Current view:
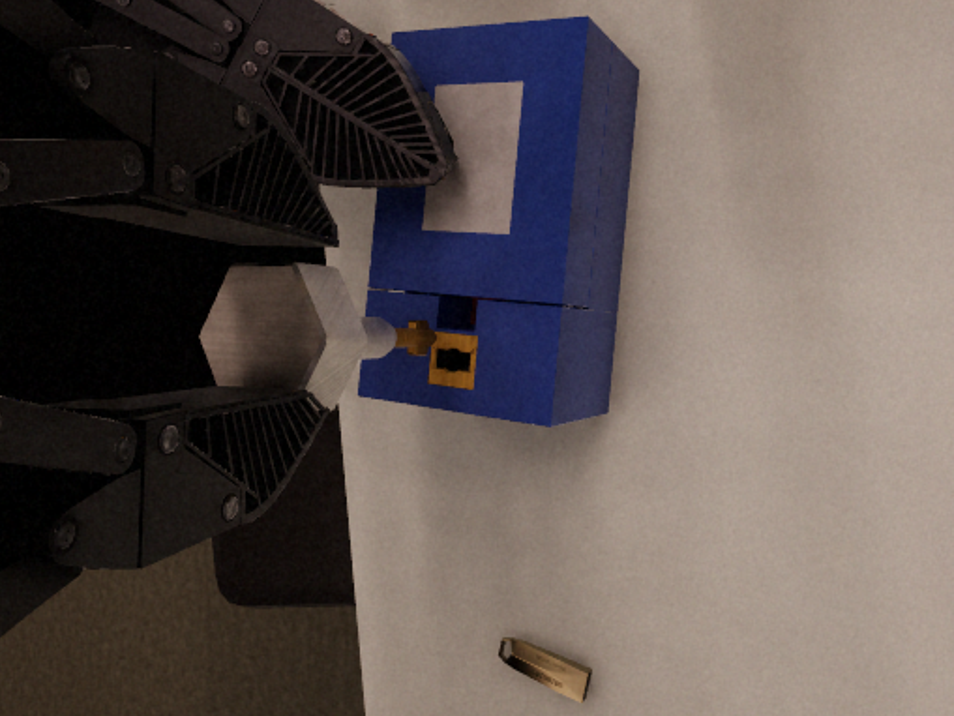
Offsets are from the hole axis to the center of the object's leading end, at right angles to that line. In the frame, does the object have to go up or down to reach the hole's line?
It has to go down in the frame.

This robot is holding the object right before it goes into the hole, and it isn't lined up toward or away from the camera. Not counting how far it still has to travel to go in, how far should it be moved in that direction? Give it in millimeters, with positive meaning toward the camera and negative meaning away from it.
+1.4 mm
